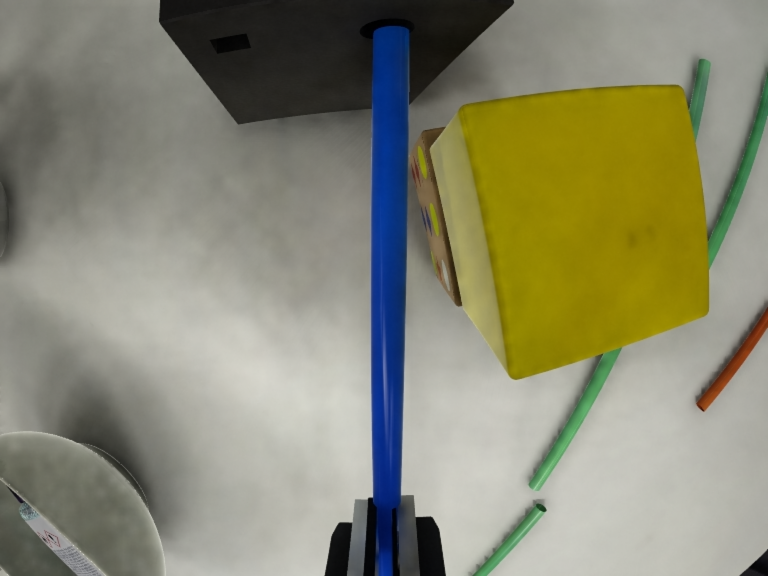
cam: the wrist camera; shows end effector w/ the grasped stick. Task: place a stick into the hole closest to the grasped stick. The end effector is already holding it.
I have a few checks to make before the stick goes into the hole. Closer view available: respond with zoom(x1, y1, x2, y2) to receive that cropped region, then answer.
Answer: zoom(340, 0, 490, 150)
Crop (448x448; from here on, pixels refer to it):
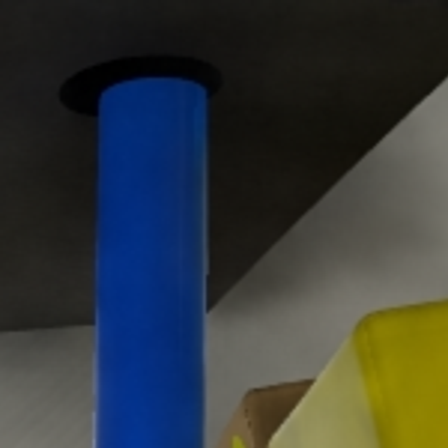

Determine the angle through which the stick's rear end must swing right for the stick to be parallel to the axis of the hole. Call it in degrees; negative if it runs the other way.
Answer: 6.3

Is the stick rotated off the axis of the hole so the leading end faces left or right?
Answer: right

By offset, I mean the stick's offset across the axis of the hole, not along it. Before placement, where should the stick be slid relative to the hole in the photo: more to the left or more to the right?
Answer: It should be slid more to the left.

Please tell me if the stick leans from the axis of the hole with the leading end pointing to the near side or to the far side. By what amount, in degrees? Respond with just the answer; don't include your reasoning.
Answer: near side, 1.1°
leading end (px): (153, 93)
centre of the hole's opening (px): (140, 87)
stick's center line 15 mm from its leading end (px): (154, 272)
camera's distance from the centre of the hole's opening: 9.7 cm

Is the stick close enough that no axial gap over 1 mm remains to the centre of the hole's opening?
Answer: yes
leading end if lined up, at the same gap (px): (141, 94)
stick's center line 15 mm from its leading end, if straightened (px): (176, 270)
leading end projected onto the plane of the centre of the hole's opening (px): (152, 87)
